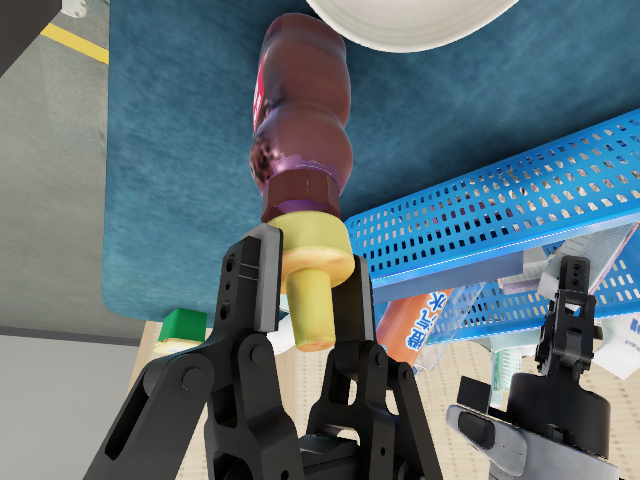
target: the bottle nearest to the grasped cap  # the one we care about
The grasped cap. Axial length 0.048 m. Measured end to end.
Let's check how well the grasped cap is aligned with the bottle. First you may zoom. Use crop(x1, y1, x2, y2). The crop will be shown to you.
crop(190, 160, 410, 380)
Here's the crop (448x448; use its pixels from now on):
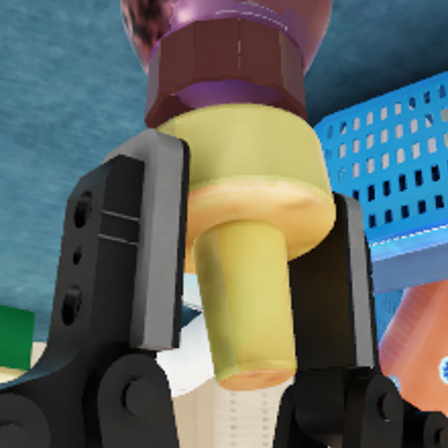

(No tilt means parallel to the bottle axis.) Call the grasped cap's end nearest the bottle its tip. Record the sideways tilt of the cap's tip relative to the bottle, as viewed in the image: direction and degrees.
Left, 6.4°

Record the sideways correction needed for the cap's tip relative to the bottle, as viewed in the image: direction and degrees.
Right, 6.4°

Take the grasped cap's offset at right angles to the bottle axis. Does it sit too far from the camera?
Yes.

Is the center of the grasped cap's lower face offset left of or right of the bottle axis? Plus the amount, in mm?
0.1 mm left

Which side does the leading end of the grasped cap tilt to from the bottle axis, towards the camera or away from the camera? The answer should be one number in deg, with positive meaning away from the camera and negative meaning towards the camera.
0.7
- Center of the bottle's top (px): (227, 127)
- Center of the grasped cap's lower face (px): (227, 158)
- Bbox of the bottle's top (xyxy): [146, 75, 307, 169]
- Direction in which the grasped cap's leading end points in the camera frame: [-0.14, -0.84, 0.53]
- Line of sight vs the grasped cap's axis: 57.0 degrees
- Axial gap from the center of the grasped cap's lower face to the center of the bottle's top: 5.1 mm
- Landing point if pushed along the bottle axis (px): (227, 138)
